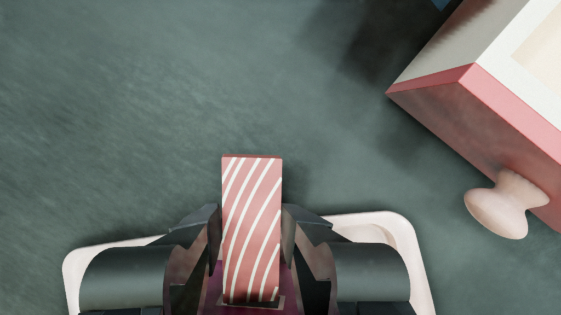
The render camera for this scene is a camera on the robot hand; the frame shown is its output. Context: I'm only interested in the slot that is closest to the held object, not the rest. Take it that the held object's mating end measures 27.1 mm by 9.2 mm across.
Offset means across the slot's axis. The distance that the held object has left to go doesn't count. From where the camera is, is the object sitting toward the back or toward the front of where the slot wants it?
back

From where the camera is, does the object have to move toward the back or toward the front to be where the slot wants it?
front

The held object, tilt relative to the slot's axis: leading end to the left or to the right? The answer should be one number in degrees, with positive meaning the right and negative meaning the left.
-1

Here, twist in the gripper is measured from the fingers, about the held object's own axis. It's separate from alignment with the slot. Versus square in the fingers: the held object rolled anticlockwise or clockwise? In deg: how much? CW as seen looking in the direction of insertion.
1 deg anticlockwise

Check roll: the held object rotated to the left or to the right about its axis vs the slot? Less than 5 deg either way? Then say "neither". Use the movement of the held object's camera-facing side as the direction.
right
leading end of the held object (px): (250,297)
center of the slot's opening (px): (251,300)
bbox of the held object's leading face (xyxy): [223, 290, 278, 304]
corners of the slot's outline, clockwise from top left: (226,292), (280,296), (278,308), (220,304)
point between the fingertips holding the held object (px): (251,216)
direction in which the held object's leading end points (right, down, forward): [-0.03, 0.98, 0.18]
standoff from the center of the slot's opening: 0.1 mm
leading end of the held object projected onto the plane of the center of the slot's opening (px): (250,297)
